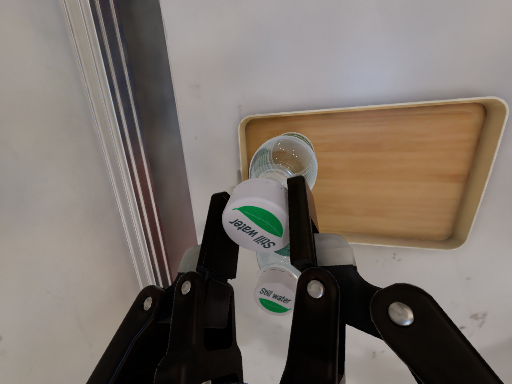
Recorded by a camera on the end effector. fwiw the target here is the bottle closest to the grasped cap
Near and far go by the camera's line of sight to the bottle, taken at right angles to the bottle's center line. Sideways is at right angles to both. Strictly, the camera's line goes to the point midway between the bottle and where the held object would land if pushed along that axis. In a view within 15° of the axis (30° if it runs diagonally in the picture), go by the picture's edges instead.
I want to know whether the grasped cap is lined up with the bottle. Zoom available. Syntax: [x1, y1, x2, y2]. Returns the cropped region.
[210, 120, 330, 240]
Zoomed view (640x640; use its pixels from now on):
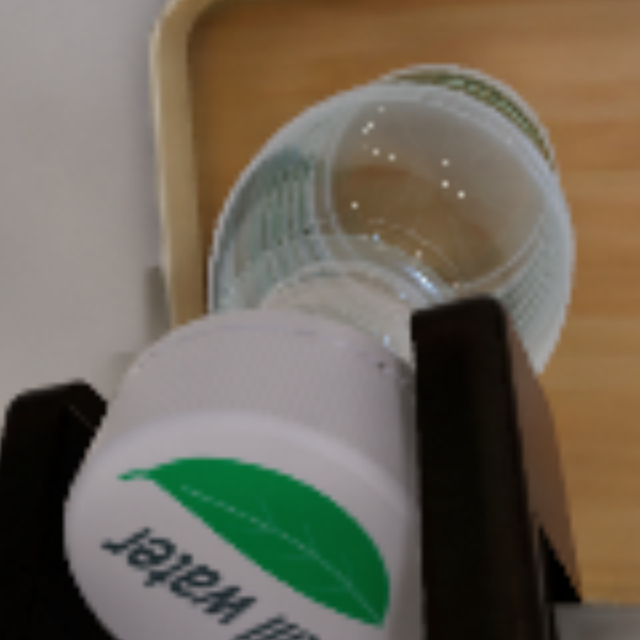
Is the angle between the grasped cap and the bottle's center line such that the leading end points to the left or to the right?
Left
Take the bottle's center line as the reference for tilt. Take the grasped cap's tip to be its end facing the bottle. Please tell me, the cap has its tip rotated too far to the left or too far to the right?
Too far to the left.
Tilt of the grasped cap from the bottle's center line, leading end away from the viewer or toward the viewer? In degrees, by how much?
Toward, 12°
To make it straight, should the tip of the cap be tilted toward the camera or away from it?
The tip should be tilted 12° away from the camera.
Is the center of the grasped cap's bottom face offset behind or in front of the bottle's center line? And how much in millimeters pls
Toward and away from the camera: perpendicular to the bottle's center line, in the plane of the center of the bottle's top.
In front, 4 mm
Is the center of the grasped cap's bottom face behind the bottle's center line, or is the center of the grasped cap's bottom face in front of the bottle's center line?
In front
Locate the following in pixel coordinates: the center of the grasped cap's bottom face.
(282, 463)
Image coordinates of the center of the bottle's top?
(314, 415)
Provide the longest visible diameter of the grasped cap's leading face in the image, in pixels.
358 px
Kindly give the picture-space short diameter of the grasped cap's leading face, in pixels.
277 px
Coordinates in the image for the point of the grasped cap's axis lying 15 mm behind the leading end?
(246, 575)
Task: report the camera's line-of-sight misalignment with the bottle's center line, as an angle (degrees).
23°
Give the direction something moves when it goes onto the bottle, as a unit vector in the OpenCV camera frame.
[0.24, -0.32, 0.92]
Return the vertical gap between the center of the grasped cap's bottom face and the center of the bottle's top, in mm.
22 mm
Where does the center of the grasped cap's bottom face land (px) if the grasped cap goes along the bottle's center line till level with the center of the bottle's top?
(324, 384)
